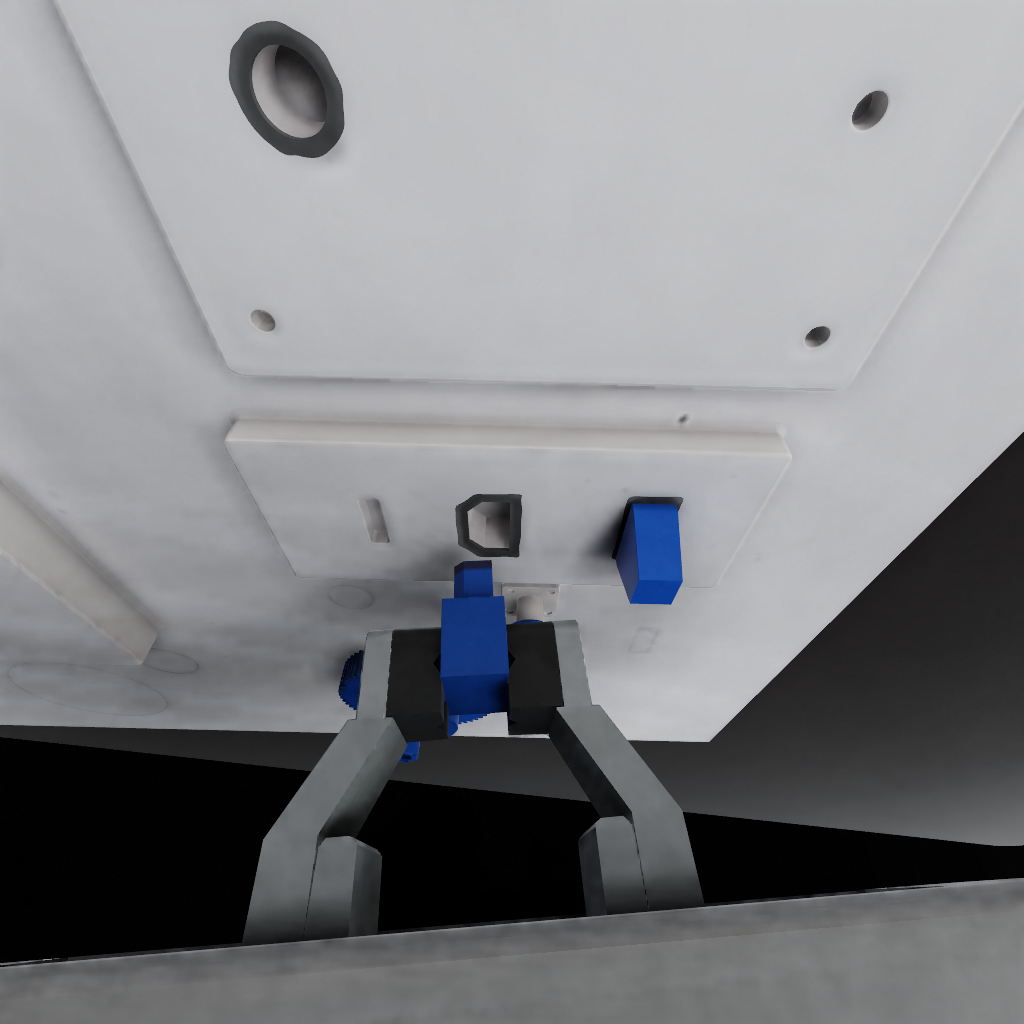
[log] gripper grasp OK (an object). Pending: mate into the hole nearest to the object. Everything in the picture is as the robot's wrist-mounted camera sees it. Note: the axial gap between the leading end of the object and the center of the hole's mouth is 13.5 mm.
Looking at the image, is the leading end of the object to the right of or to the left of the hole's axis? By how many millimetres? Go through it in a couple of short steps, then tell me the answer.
Leading end at [474, 581], hole at [489, 527]
Gap along the axis ≈ 13.5 mm
Pushed straight in, it lands at [477, 534]
Its miss has a component of 10.7 px to the left
Scale that way ≈ 4.14 px/mm
Offset = 10.7 / 4.14 = 2.6 mm
Answer: left, 2.6 mm
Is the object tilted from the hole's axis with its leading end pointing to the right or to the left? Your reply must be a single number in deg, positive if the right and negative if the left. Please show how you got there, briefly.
Leading end at [474, 581]
20 mm back along its center line: [475, 666]
If it were straight, that would be at [467, 665]
The difference has a component of 8.5 px to the right
At about 4.99 px/mm, that's 8.5 / 4.99 = 1.7 mm
Its back end leans asin(1.7 / 20) = 5° that way, so its leading end points to the left
Answer: -5
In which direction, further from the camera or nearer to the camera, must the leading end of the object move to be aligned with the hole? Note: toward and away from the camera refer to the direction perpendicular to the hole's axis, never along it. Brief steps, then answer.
Leading end at [474, 581], hole at [489, 527]
Gap along the axis ≈ 13.5 mm
Pushed straight in, it lands at [477, 534]
Its miss has a component of 8.0 px further from the camera
Scale that way ≈ 2.58 px/mm
Offset = 8.0 / 2.58 = 3.1 mm
Answer: nearer
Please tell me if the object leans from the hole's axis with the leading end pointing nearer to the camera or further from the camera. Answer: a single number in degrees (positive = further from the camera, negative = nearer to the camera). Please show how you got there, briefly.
Leading end at [474, 581]
20 mm back along its center line: [475, 666]
If it were straight, that would be at [467, 665]
The difference has a component of 0.7 px further from the camera
At about 2.1 px/mm, that's 0.7 / 2.1 = 0.3 mm
Its back end leans asin(0.3 / 20) = 1° that way, so its leading end points nearer to the camera
Answer: -1
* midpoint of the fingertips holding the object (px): [475, 631]
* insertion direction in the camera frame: [0.02, -0.76, 0.66]
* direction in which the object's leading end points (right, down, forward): [-0.07, -0.77, 0.64]
